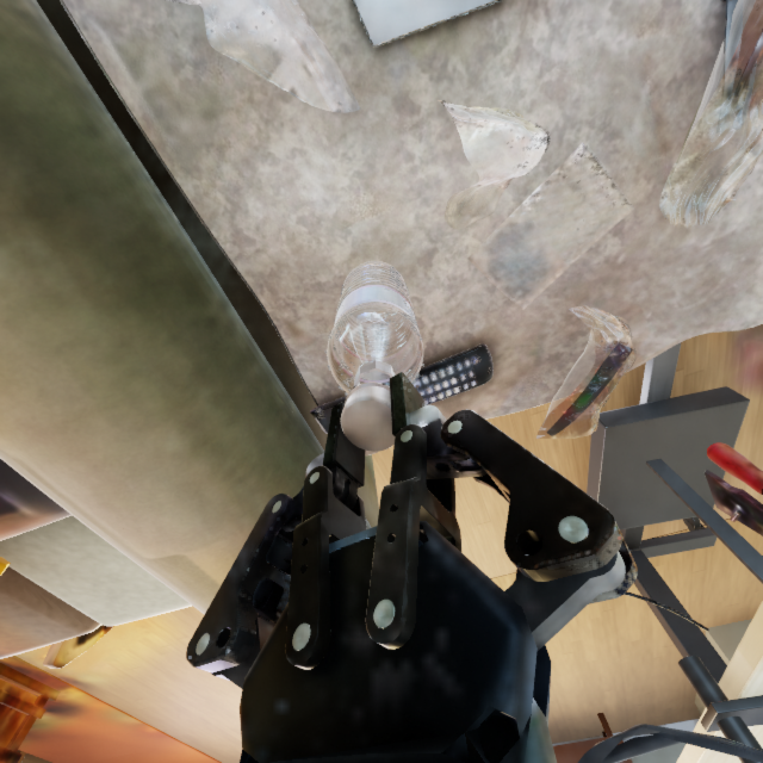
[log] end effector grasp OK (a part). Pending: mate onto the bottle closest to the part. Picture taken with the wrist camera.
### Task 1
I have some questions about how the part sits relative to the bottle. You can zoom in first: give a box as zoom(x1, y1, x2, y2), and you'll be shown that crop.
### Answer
zoom(280, 310, 460, 490)
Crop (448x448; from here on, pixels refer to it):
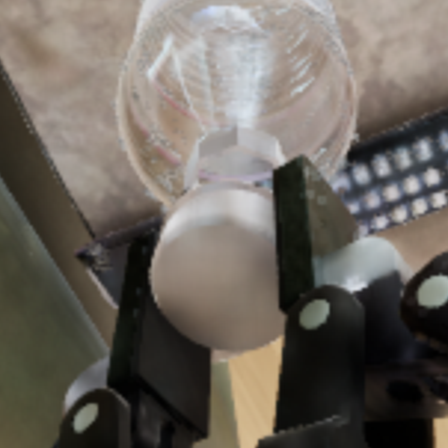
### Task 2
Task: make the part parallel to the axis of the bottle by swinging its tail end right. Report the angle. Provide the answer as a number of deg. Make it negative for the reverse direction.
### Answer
13
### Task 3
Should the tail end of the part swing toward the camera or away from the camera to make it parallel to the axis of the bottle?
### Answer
Away
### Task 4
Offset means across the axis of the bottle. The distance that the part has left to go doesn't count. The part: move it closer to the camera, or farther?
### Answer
Farther
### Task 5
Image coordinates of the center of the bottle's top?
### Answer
[238, 192]
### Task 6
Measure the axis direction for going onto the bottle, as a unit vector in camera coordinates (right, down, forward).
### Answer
[-0.03, -0.50, 0.86]
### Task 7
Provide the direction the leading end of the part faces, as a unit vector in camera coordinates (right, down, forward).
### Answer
[0.19, -0.43, 0.88]
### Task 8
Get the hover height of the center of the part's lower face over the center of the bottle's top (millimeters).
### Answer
36.0 mm
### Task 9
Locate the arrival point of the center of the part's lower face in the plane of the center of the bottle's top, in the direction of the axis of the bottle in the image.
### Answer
[234, 157]
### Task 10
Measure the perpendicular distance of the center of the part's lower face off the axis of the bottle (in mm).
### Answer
9.1 mm
